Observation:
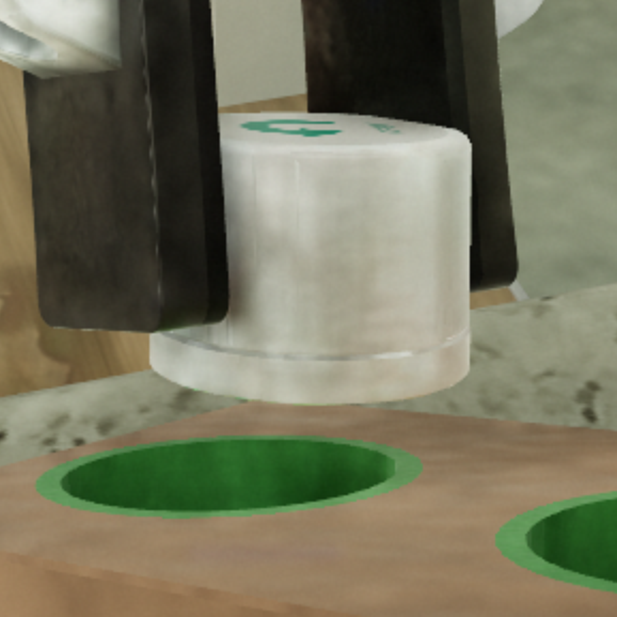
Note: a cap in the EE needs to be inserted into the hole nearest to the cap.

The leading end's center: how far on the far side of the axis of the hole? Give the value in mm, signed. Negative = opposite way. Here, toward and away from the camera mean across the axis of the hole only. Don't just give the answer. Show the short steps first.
Leading end at (309, 364), hole at (229, 472)
Gap along the axis ≈ 9.6 mm
Pushed straight in, it lands at (313, 461)
Its miss has a component of 7.4 px farther from the camera
Scale that way ≈ 2.16 px/mm
Offset = 7.4 / 2.16 = 3.4 mm
So: +3.4
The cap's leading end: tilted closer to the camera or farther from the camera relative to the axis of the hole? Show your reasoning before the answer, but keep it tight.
If it were straight, the cap would be seen about 81° from end-on
It's seen about 76° from end-on
Its back end leans 81 - 76 = 5° closer to the camera, so its leading end points farther from the camera
So: farther
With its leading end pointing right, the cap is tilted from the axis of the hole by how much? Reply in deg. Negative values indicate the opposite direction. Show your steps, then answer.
Leading end at (309, 364)
20 mm back along its center line: (314, 158)
If it were straight, that would be at (300, 157)
The difference has a component of 13.8 px right
At about 10.52 px/mm, that's 13.8 / 10.52 = 1.3 mm
Its back end leans asin(1.3 / 20) = 4° that way, so its leading end points left
So: -4
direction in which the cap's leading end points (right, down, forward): [-0.02, 0.98, 0.18]
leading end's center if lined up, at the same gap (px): (224, 373)
